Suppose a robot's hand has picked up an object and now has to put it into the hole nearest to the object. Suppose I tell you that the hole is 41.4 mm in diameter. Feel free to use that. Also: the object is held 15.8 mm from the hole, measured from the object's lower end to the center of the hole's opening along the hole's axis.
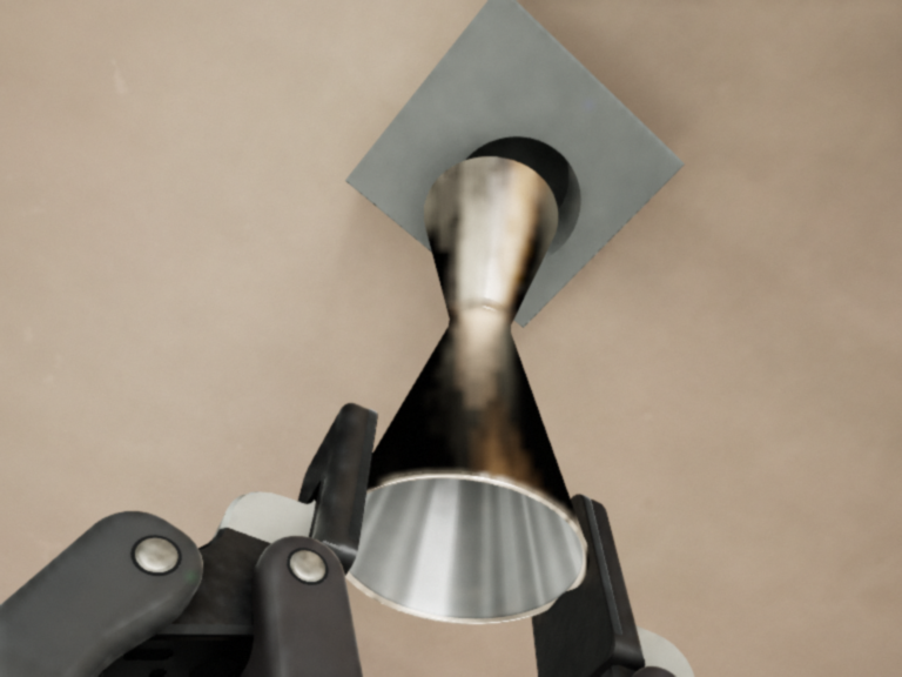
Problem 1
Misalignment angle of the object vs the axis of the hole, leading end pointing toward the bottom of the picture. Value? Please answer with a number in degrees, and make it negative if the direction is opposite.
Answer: -16.7

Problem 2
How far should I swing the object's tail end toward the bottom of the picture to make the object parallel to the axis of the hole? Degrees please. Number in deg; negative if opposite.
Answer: -16.7

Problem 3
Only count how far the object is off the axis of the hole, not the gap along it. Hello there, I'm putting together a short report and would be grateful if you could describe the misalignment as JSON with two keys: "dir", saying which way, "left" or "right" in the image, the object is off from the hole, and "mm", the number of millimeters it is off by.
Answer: {"dir": "left", "mm": 7.6}

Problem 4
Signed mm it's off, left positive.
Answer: 7.6 mm

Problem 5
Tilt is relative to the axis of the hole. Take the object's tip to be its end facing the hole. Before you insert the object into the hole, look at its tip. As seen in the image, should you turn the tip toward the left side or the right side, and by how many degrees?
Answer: The left side, 3.0 degrees

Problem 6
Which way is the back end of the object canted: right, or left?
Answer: It's canted left.
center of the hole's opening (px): (514, 204)
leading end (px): (490, 217)
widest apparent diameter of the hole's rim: 133 px
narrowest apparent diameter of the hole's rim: 128 px
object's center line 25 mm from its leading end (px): (485, 266)
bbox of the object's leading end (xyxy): [424, 156, 557, 271]
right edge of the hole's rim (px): (580, 204)
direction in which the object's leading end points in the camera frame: [0.09, -0.65, 0.75]
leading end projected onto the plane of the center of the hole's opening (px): (490, 204)
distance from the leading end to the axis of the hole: 7.6 mm
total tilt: 17.0°
